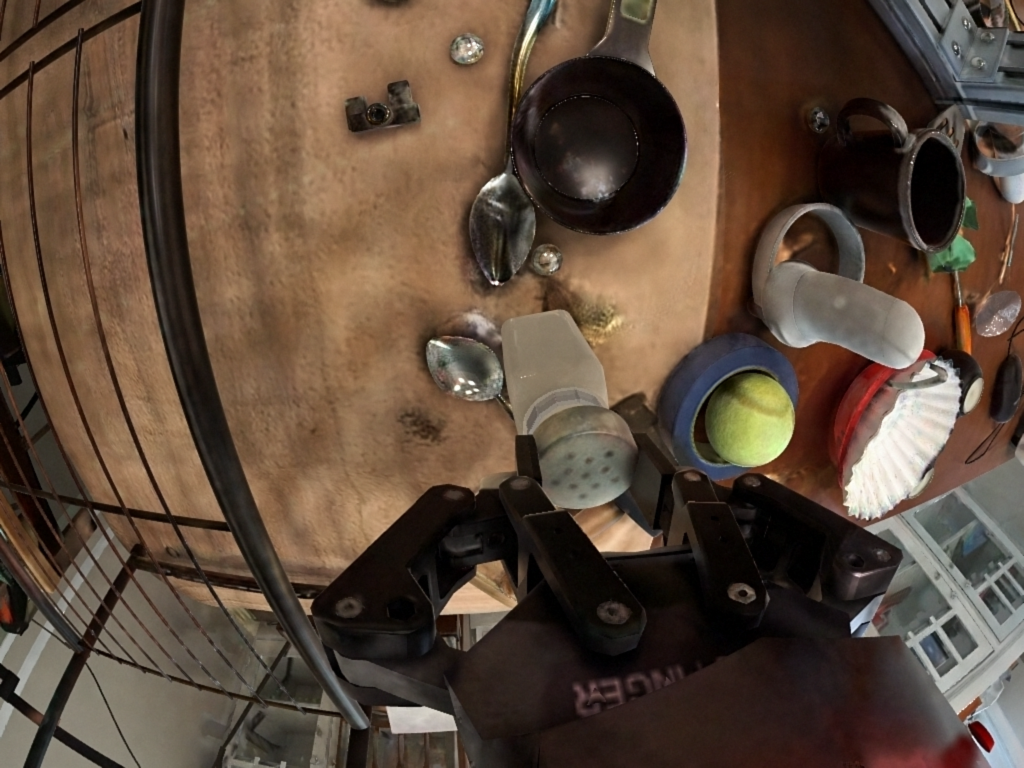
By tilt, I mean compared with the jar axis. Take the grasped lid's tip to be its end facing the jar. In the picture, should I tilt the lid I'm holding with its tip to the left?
Yes

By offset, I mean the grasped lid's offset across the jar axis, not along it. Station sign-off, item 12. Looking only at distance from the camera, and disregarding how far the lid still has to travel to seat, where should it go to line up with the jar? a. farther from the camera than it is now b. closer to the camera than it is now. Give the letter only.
a

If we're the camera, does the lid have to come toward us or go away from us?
away from us

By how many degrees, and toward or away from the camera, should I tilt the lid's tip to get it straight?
4.4 degrees, away from the camera.

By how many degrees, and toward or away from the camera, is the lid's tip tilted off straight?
4.4 degrees, toward the camera.

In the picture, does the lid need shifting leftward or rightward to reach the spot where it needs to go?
It needs shifting leftward.
